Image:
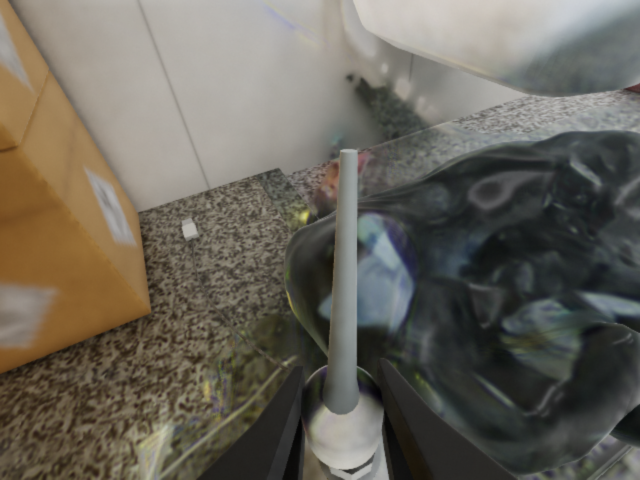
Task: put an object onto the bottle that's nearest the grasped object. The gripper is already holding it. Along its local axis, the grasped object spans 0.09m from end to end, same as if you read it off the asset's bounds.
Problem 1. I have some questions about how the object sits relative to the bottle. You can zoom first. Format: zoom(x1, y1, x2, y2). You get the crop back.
zoom(230, 220, 490, 480)
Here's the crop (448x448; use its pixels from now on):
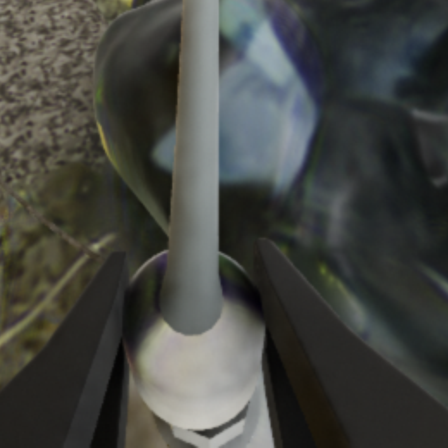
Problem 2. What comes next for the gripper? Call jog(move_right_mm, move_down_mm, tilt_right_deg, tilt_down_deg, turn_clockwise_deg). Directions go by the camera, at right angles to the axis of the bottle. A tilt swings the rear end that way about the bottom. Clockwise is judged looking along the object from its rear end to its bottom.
jog(1.8, 2.5, 0, 3, 0)
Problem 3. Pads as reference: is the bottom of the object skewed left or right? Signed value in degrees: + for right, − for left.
0.7
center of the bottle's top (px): [204, 378]
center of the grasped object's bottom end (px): [194, 352]
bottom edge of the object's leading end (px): [198, 430]
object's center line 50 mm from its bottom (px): [185, 216]
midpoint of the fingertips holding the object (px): [190, 271]
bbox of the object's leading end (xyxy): [130, 287, 260, 430]
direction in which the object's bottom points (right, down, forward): [0.07, 0.74, 0.66]
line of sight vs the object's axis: 18.5°
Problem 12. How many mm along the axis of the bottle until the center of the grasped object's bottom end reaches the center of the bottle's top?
Can't tell exactly from nearly end-on: probably 0 to 14 mm. A look from the side would settle it.
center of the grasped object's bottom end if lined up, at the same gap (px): [204, 367]
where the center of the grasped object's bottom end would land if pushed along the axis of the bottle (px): [195, 364]
